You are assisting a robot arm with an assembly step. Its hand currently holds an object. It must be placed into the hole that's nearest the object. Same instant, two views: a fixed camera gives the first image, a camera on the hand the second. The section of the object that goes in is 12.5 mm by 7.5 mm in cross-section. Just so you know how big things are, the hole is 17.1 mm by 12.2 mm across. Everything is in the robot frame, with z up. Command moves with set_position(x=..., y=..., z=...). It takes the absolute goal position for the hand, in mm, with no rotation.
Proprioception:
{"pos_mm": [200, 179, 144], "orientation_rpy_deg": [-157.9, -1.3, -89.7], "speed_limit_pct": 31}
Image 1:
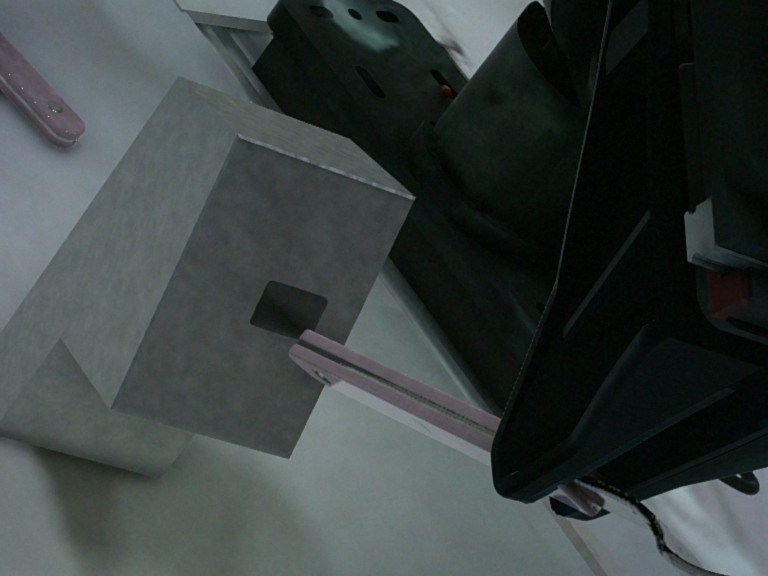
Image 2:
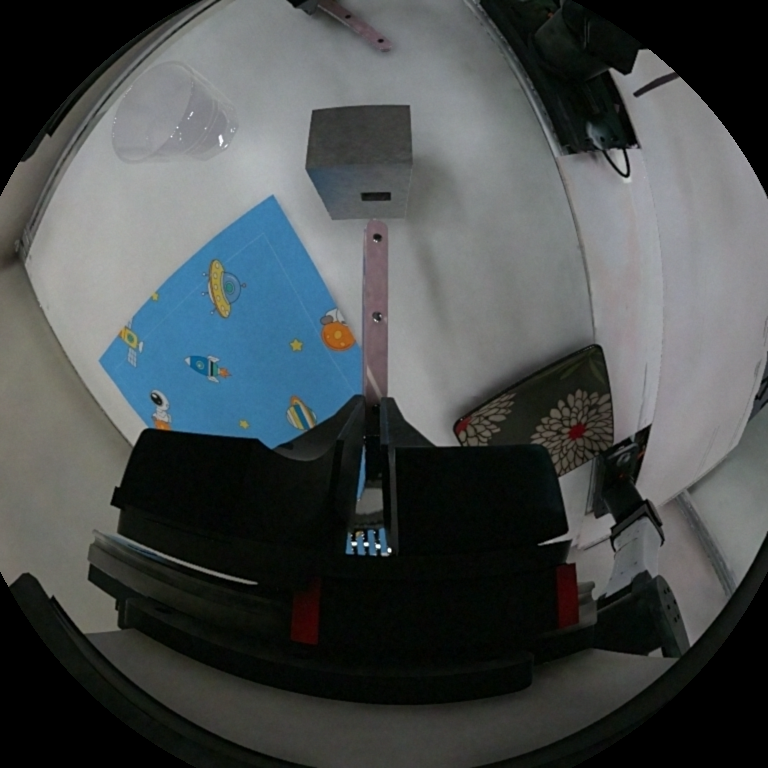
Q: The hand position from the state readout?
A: [200, 179, 144]

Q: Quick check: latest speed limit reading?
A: 31%
